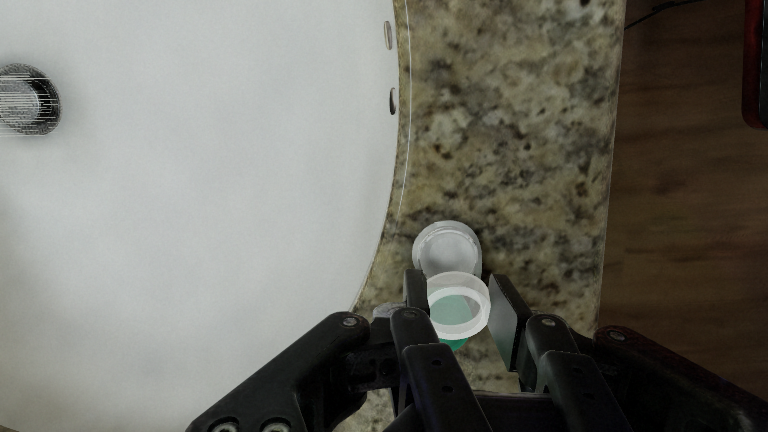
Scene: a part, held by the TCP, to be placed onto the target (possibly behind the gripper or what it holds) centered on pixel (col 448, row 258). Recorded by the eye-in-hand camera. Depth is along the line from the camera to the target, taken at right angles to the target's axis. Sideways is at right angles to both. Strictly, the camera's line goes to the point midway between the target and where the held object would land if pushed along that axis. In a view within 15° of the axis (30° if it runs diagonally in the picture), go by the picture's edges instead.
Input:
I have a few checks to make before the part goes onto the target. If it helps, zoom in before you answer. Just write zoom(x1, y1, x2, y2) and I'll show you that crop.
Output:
zoom(350, 180, 530, 360)
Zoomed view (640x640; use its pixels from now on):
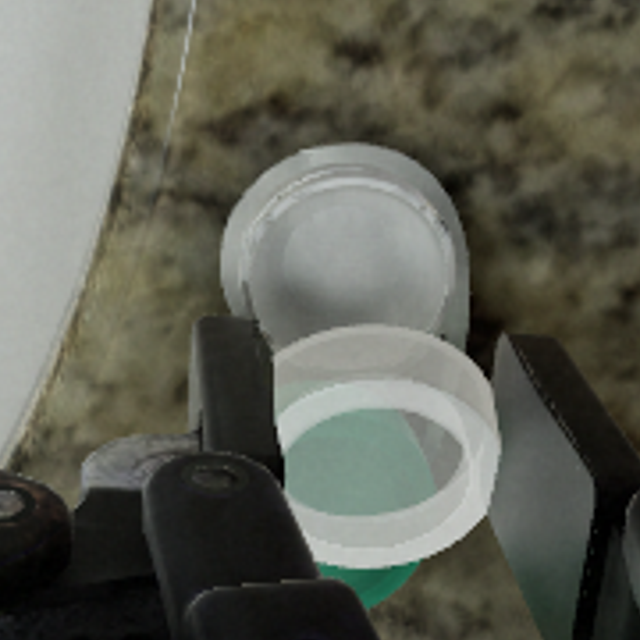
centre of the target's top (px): (349, 279)
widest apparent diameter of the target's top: 218 px
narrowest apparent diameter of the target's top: 199 px
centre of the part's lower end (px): (363, 427)
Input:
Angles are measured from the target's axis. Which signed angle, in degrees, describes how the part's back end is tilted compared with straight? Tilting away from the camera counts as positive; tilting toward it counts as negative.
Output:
+13.5°
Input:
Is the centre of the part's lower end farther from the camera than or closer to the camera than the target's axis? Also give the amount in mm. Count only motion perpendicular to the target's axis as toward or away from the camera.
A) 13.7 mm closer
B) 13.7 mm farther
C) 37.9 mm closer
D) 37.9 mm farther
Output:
B
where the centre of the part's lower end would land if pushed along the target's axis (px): (348, 383)
